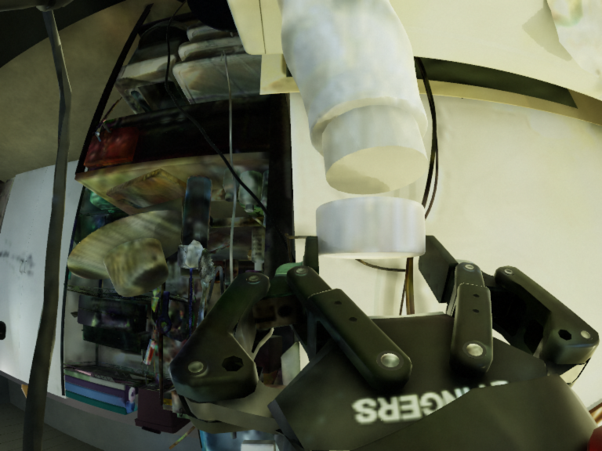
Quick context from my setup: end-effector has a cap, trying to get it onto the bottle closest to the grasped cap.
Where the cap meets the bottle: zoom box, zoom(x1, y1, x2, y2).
zoom(260, 80, 450, 270)
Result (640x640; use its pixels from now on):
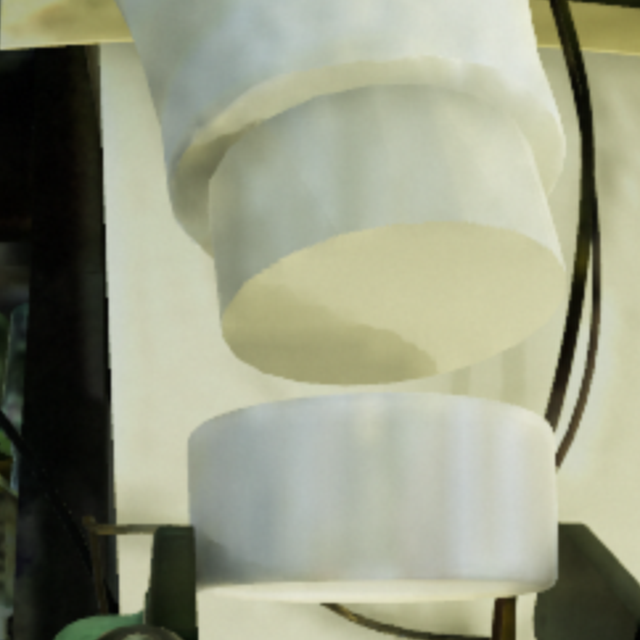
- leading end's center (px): (370, 435)
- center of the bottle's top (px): (397, 315)
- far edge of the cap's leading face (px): (380, 468)
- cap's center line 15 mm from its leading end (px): (372, 523)
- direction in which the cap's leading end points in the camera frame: [0.01, -0.99, 0.16]
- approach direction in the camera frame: [-0.06, -0.95, 0.31]
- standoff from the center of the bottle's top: 13.2 mm
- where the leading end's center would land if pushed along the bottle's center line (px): (359, 364)
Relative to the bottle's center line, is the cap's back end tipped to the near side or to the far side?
far side
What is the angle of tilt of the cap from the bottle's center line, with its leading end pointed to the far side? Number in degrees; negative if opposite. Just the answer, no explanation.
-7
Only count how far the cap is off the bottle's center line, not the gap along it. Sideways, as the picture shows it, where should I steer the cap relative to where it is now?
Further right
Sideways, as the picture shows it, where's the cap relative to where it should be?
Too far left
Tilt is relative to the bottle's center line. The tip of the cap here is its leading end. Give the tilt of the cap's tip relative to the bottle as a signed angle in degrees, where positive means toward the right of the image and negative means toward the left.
+6°
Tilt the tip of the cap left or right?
Left
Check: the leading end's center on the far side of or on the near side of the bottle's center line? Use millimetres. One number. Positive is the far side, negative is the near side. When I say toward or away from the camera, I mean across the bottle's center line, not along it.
16.6
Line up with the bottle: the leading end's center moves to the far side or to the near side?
near side
